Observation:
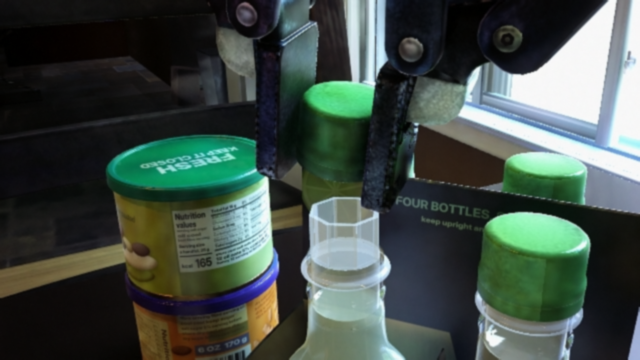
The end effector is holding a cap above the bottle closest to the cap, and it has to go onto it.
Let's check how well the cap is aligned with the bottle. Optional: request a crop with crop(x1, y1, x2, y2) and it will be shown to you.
crop(220, 90, 420, 290)
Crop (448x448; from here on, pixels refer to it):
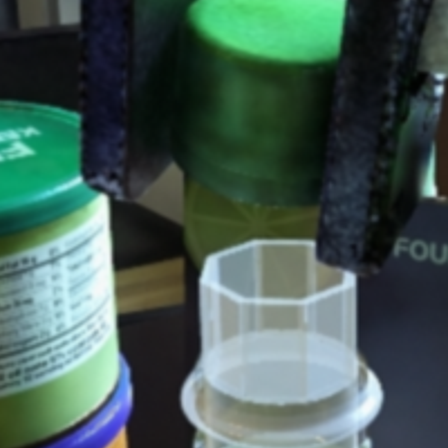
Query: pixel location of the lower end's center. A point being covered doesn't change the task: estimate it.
(274, 150)
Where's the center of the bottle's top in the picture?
(278, 270)
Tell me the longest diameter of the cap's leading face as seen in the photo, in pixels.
210 px
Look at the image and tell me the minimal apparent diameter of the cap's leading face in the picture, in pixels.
107 px
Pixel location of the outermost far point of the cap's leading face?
(275, 100)
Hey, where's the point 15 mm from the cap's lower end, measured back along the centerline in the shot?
(286, 39)
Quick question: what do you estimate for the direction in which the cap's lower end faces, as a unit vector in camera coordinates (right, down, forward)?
[-0.07, 0.84, 0.54]
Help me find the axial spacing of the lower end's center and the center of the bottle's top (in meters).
0.0161 m
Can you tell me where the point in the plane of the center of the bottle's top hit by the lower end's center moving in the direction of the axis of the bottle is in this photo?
(276, 270)
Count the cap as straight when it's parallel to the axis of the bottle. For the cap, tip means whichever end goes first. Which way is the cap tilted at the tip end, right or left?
Left
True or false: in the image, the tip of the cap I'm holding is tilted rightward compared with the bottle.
False
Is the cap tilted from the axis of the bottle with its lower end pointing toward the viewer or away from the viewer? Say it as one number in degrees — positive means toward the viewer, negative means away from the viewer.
-11
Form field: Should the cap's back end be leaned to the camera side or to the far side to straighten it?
The back end should be leaned 11° to the far side.
